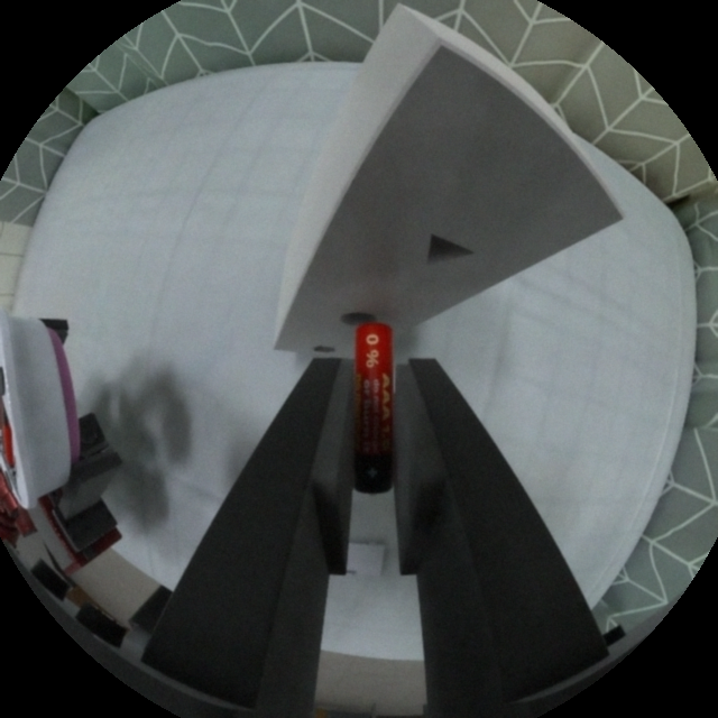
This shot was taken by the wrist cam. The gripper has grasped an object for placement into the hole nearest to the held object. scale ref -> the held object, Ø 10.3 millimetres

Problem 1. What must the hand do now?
Move the object 0.0042 m left and 0.0006 m farther from the camera. Then slide it straight in.
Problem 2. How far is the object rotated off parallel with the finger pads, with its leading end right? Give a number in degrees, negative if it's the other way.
0.0
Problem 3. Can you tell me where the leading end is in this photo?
(374,327)
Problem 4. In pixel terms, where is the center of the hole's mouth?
(359,319)
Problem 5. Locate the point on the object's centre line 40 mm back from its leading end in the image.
(372,477)
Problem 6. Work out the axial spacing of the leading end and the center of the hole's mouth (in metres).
0.0023 m
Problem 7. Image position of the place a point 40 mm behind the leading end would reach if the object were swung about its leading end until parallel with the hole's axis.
(369,477)
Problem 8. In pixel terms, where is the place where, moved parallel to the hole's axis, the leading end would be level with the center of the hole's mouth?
(374,319)
